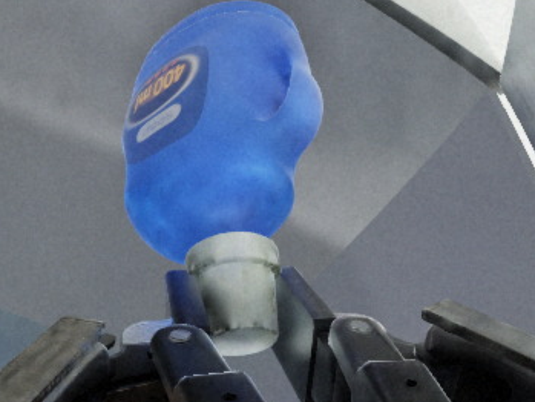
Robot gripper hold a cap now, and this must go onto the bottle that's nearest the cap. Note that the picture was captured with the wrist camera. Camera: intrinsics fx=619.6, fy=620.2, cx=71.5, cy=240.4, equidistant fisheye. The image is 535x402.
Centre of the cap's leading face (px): (231, 256)
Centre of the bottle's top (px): (211, 245)
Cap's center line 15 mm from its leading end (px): (237, 307)
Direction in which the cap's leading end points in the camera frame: [0.03, -0.85, 0.53]
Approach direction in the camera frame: [0.20, -0.72, 0.66]
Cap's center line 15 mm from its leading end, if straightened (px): (229, 300)
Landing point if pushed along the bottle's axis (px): (232, 236)
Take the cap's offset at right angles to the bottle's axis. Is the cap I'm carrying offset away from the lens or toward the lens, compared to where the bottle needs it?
It's offset toward the lens.
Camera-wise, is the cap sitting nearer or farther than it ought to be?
nearer
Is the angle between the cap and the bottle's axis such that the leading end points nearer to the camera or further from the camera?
Nearer
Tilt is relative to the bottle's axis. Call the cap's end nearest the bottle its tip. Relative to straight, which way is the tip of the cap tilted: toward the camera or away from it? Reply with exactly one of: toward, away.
toward
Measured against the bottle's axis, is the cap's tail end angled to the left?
No
